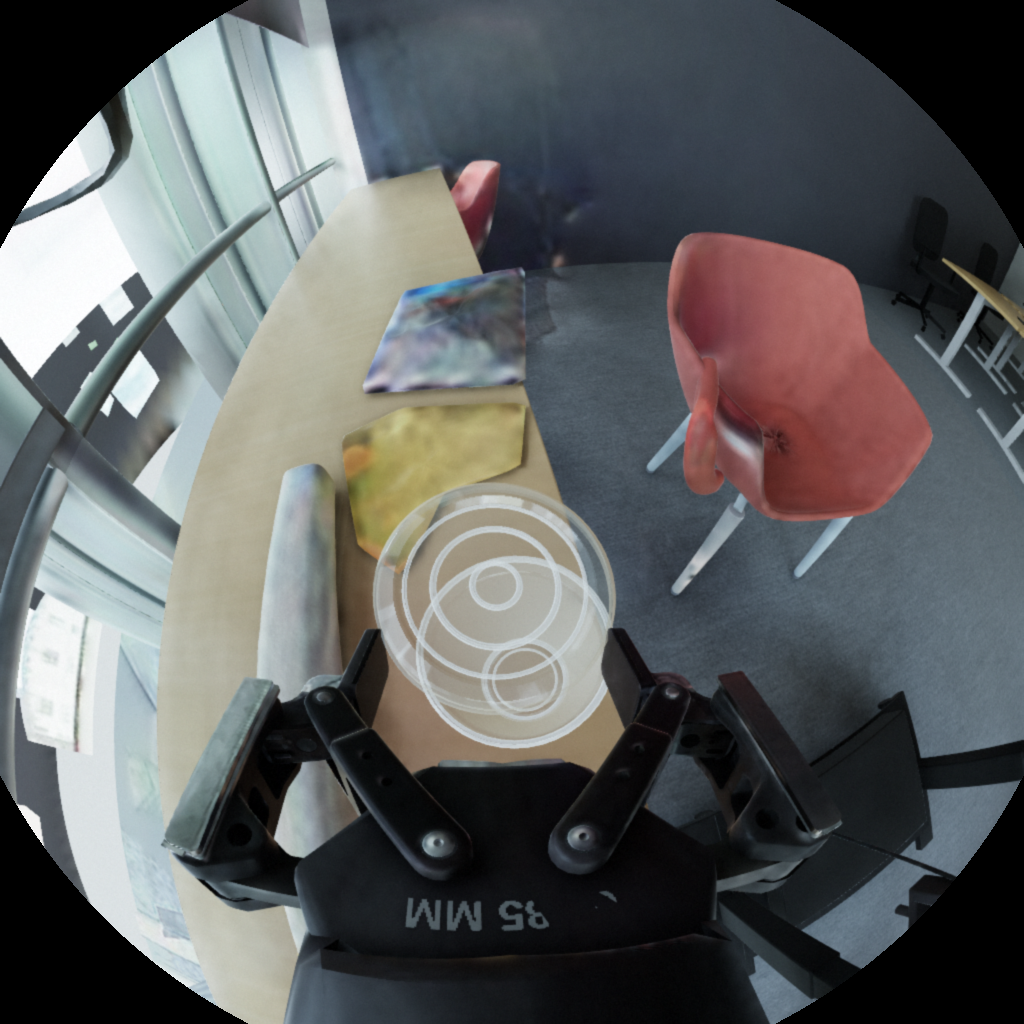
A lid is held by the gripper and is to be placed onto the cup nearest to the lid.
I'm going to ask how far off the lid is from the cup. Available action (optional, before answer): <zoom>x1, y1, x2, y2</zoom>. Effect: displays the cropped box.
<zoom>230, 470, 630, 870</zoom>
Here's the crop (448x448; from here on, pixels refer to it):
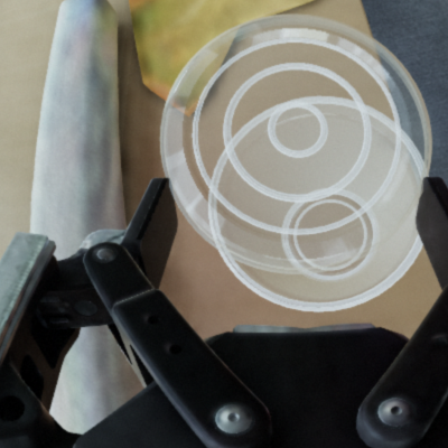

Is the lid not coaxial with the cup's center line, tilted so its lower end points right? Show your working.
Lower end at (296, 136)
10 mm back along its center line: (298, 126)
If it were straight, that would be at (293, 126)
The difference has a component of 4.5 px right
At about 2.99 px/mm, that's 4.5 / 2.99 = 1.5 mm
Its top leans asin(1.5 / 10) = 9° that way, so its lower end points left
Final answer: no

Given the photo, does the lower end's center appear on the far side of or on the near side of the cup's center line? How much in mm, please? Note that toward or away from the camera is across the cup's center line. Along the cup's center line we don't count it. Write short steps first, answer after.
Lower end at (296, 136), cup at (317, 198)
Gap along the axis ≈ 30.6 mm
Pushed straight on, it lands at (305, 160)
Its miss has a component of 39.4 px to the far side
Scale that way ≈ 2.32 px/mm
Offset = 39.4 / 2.32 = 17.0 mm
Final answer: far side, 17.0 mm

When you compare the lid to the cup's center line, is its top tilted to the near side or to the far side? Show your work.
Lower end at (296, 136)
10 mm back along its center line: (298, 126)
If it were straight, that would be at (293, 126)
The difference has a component of 1.9 px to the near side
At about 2.76 px/mm, that's 1.9 / 2.76 = 0.7 mm
Its top leans asin(0.7 / 10) = 4° that way, so its lower end points to the far side
Final answer: near side
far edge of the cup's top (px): (283, 101)
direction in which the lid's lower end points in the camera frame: [-0.09, 0.50, 0.86]
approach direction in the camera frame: [0.08, 0.52, 0.85]
